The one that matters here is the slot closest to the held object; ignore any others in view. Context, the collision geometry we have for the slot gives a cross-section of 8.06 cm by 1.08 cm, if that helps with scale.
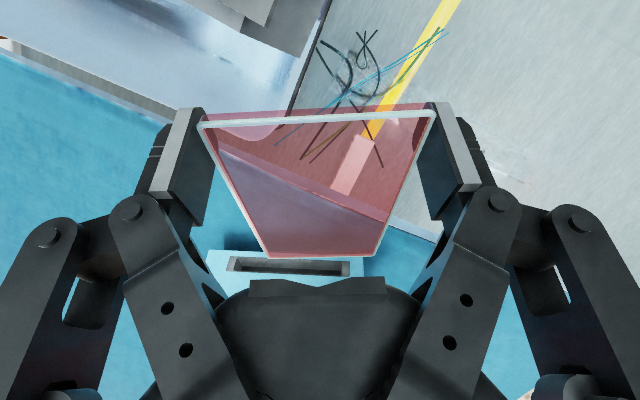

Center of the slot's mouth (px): [288, 266]
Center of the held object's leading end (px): [321, 254]
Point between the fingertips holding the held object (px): [314, 117]
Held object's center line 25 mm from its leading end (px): [320, 239]
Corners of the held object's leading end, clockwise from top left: [269, 251], [372, 249], [374, 257], [268, 259]
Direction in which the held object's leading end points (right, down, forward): [0.02, 0.55, 0.84]
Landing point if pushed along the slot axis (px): [321, 262]
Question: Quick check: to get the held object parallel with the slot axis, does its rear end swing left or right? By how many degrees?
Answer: 1° right
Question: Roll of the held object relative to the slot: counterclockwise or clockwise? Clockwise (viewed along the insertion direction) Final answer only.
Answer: Counterclockwise
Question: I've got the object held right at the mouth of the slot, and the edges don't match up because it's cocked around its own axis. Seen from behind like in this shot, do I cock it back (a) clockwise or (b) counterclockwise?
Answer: a
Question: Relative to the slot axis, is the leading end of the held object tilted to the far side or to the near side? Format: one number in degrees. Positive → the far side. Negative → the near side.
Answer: 3
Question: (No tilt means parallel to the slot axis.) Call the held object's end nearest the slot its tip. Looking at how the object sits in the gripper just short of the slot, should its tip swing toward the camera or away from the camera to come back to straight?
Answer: Its tip should swing 3° toward the camera.
